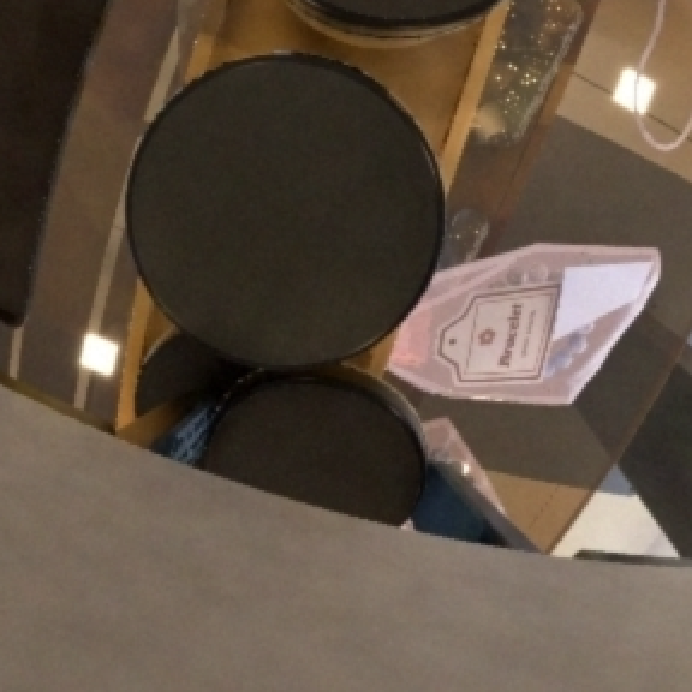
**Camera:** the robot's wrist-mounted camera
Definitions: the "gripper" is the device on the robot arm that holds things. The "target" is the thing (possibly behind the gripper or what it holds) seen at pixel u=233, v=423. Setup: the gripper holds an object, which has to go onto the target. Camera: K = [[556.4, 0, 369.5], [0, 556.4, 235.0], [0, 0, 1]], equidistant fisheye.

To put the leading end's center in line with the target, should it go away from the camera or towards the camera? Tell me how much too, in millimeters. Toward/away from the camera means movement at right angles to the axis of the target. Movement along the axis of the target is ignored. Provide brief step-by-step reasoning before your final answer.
Leading end at (316, 457), target at (233, 423)
Gap along the axis ≈ 4.1 mm
Pushed straight on, it lands at (317, 449)
Its miss has a component of 10.0 px away from the camera
Scale that way ≈ 2.61 px/mm
Offset = 10.0 / 2.61 = 3.8 mm
Final answer: towards, 3.8 mm

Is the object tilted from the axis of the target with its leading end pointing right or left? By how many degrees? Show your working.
Leading end at (316, 457)
10 mm back along its center line: (313, 476)
If it were straight, that would be at (315, 477)
The difference has a component of 2.5 px left
At about 3.48 px/mm, that's 2.5 / 3.48 = 0.7 mm
Its rear end leans asin(0.7 / 10) = 4° that way, so its leading end points right
Final answer: right, 4°

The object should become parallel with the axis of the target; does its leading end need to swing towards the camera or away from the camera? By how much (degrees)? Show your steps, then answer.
Leading end at (316, 457)
10 mm back along its center line: (313, 476)
If it were straight, that would be at (315, 477)
The difference has a component of 0.6 px towards the camera
At about 2.65 px/mm, that's 0.6 / 2.65 = 0.2 mm
Its rear end leans asin(0.2 / 10) = 1° that way, so its leading end points away from the camera
Final answer: towards, 1°
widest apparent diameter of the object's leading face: 221 px
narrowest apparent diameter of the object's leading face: 177 px
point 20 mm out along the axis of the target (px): (222, 462)
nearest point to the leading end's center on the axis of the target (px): (231, 431)
